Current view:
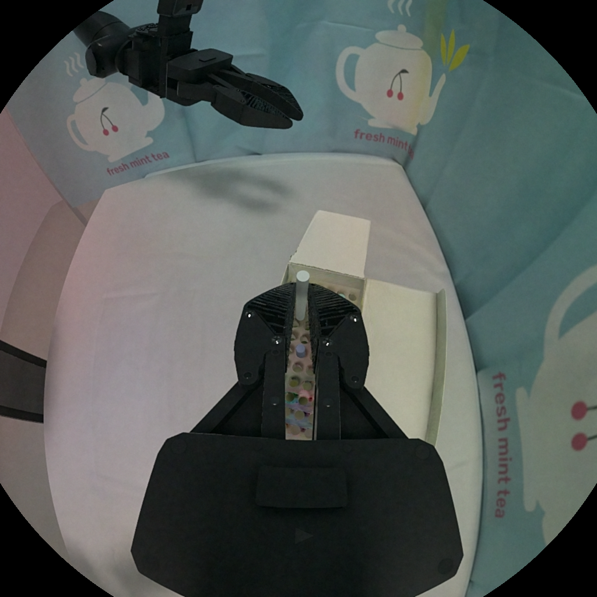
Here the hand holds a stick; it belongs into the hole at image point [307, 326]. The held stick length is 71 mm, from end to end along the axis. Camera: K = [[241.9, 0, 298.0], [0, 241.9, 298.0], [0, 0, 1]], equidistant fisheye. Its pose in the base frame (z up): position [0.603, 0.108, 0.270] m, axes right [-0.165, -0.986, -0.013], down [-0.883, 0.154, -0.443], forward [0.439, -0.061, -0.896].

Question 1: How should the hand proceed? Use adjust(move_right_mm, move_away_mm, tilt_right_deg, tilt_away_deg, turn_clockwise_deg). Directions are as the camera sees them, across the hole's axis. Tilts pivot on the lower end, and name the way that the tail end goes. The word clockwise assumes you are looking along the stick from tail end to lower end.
adjust(7.2, -5.7, -2, 0, 0)

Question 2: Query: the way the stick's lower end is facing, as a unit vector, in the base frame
[0.00, 0.03, -1.00]

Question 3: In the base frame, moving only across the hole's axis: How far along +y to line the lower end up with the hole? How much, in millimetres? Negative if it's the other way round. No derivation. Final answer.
-5.9
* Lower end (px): (300, 316)
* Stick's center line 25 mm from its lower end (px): (301, 305)
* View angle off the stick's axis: 22°
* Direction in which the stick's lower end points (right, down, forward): [-0.02, 0.45, 0.89]

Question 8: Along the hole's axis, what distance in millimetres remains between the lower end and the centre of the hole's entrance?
Hard to tell at this size: probably 2 to 25 mm. A closer look would help.
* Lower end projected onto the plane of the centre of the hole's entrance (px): (300, 320)
